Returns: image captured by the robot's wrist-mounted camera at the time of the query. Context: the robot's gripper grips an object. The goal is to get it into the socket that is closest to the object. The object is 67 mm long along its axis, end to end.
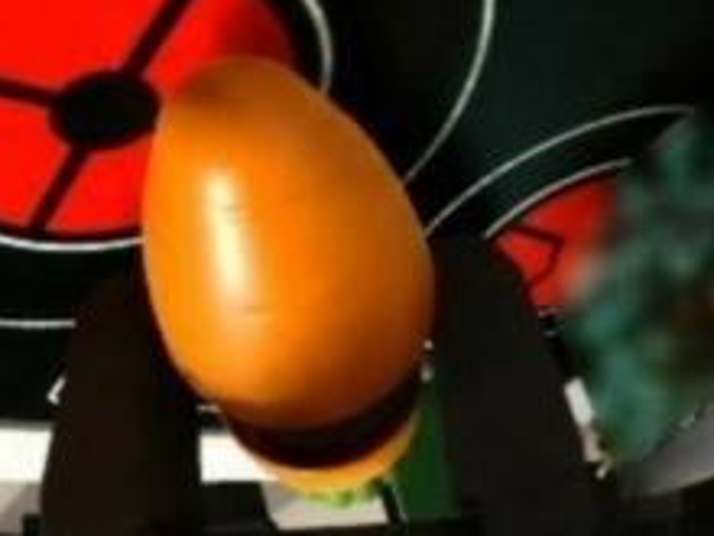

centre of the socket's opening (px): (315, 369)
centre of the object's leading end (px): (320, 355)
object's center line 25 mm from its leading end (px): (296, 288)
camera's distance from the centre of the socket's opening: 13.9 cm
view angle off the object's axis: 22°
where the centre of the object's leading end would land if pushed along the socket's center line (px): (328, 378)

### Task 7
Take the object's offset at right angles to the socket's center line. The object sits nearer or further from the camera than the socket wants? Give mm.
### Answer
Nearer, 2.3 mm.

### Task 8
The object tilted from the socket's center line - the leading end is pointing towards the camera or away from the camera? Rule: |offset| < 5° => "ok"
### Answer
ok

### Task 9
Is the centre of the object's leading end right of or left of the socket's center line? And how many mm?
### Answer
right, 1.6 mm

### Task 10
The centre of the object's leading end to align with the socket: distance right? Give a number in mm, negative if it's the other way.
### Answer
-1.6
